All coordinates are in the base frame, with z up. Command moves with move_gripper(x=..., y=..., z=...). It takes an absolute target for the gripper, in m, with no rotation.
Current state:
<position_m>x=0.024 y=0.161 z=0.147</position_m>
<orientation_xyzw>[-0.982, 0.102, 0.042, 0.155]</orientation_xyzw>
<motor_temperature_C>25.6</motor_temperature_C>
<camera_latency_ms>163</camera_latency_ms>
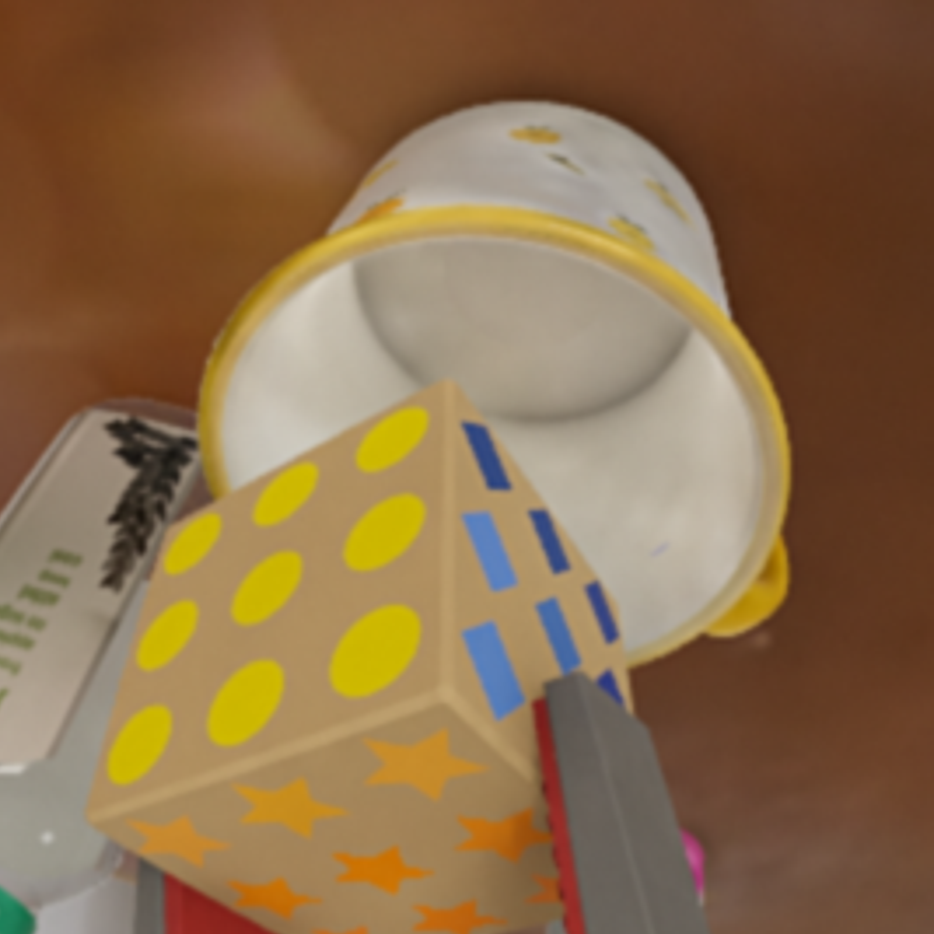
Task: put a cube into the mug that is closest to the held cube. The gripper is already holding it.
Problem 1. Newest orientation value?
[-0.982, 0.102, 0.042, 0.155]
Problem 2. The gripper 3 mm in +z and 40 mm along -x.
move_gripper(x=-0.016, y=0.161, z=0.150)
